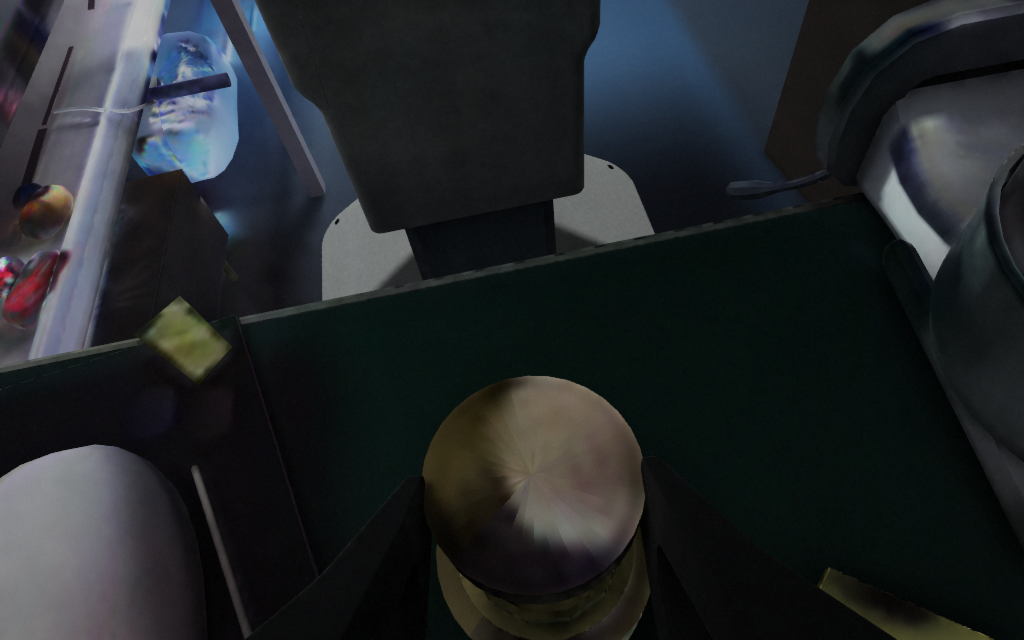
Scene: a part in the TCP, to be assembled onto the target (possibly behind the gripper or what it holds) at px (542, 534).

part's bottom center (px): (534, 490)
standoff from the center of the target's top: 23 mm
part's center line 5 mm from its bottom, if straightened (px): (533, 481)
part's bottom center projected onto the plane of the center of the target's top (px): (542, 524)
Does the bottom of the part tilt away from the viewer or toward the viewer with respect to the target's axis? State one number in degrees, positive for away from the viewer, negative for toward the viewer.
0
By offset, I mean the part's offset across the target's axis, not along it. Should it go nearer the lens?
Yes
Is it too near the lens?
No
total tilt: 0°
